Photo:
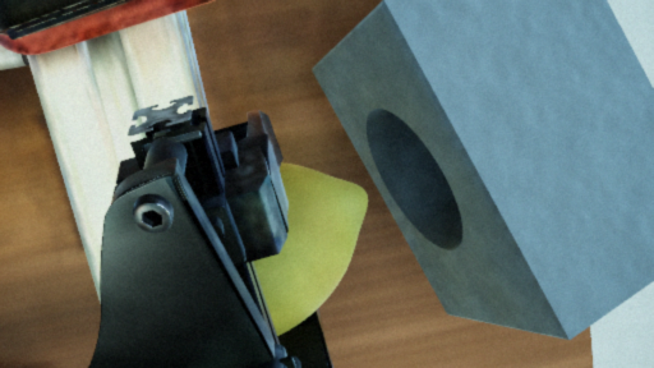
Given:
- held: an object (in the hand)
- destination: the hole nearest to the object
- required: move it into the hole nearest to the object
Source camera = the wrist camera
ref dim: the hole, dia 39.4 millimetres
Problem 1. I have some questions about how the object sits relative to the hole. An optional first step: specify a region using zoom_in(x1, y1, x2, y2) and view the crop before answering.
zoom_in(160, 0, 480, 320)
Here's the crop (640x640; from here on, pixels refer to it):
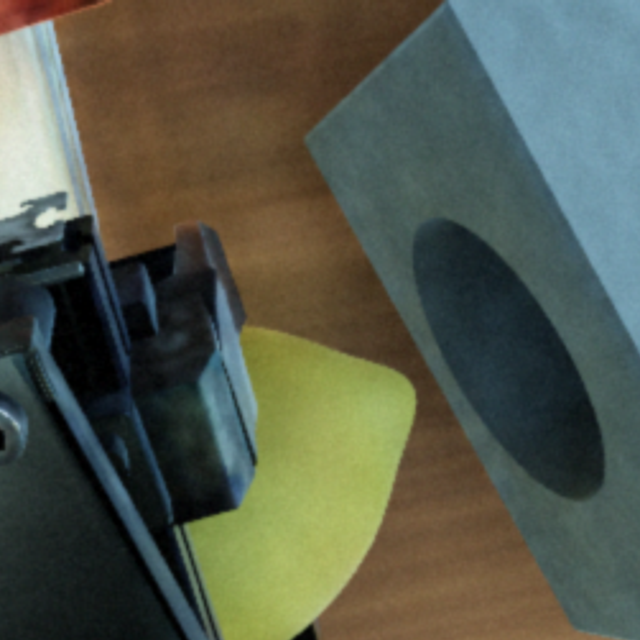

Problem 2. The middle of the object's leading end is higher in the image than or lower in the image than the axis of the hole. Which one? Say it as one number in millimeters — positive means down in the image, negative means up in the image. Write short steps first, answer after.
Leading end at (412, 386), hole at (503, 361)
Gap along the axis ≈ 12.4 mm
Pushed straight in, it lands at (497, 336)
Its miss has a component of 25.2 px up in the image
Scale that way ≈ 8.25 px/mm
Offset = 25.2 / 8.25 = 3.1 mm
So: -3.1

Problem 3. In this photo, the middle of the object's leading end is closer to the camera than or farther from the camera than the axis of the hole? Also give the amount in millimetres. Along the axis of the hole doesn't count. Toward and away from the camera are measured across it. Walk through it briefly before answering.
Leading end at (412, 386), hole at (503, 361)
Gap along the axis ≈ 12.4 mm
Pushed straight in, it lands at (497, 336)
Its miss has a component of 8.0 px closer to the camera
Scale that way ≈ 2.86 px/mm
Offset = 8.0 / 2.86 = 2.8 mm
So: 2.8 mm closer

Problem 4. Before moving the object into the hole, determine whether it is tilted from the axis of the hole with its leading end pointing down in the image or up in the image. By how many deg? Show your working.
Leading end at (412, 386)
10 mm back along its center line: (337, 424)
If it were straight, that would be at (342, 428)
The difference has a component of 5.3 px up in the image
At about 8.52 px/mm, that's 5.3 / 8.52 = 0.6 mm
Its rear end leans asin(0.6 / 10) = 3° that way, so its leading end points down in the image
So: 3° down

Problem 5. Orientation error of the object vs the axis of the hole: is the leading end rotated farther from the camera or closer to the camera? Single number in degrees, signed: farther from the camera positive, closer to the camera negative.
-11

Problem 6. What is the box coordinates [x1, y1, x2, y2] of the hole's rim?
[412, 217, 604, 501]

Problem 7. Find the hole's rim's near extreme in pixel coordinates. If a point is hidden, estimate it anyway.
(557, 331)

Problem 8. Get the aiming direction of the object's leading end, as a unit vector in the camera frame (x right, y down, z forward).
[0.89, -0.45, 0.06]

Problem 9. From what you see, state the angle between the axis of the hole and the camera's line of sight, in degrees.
70

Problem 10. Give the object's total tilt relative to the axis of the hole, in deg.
12
